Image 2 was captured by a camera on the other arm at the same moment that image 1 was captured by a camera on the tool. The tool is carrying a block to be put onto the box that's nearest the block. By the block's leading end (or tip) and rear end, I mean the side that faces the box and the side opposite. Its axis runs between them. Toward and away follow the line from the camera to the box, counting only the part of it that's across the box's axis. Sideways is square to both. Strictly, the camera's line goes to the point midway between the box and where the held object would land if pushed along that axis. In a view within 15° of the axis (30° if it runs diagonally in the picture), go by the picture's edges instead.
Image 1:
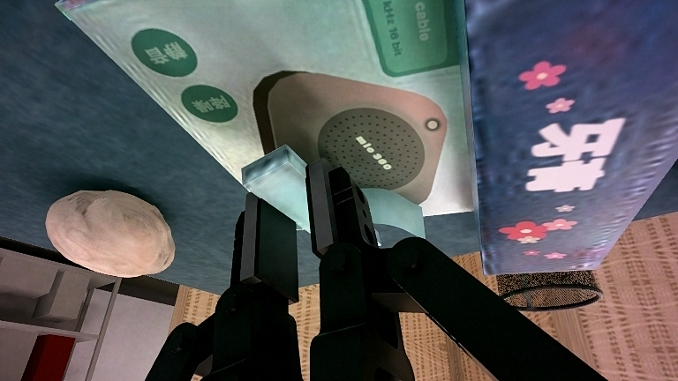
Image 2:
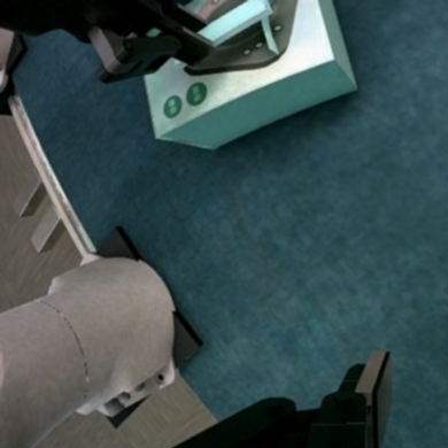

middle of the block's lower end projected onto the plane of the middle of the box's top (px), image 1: (323, 156)
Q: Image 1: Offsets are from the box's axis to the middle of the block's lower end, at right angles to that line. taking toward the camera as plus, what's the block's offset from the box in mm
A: -11.0 mm
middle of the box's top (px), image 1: (333, 141)
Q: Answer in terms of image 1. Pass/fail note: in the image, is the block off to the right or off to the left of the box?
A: Off to the left
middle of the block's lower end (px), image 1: (321, 205)
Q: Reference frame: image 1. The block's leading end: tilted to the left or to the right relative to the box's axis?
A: left
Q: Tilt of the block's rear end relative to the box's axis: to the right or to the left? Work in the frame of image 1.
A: right
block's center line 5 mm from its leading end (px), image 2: (219, 29)
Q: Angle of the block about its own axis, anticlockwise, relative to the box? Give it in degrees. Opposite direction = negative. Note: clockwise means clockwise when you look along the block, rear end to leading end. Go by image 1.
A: 9
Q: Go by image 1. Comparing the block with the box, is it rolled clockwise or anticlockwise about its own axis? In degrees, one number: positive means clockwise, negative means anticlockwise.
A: -9
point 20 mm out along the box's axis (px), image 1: (331, 184)
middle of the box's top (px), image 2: (223, 39)
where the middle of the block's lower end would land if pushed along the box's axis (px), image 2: (235, 41)
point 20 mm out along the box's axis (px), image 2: (212, 31)
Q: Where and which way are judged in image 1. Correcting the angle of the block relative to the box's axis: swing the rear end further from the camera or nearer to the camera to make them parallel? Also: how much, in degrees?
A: further, 5 degrees
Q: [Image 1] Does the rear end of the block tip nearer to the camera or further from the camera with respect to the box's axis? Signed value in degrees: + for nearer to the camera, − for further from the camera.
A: 5
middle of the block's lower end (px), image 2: (222, 32)
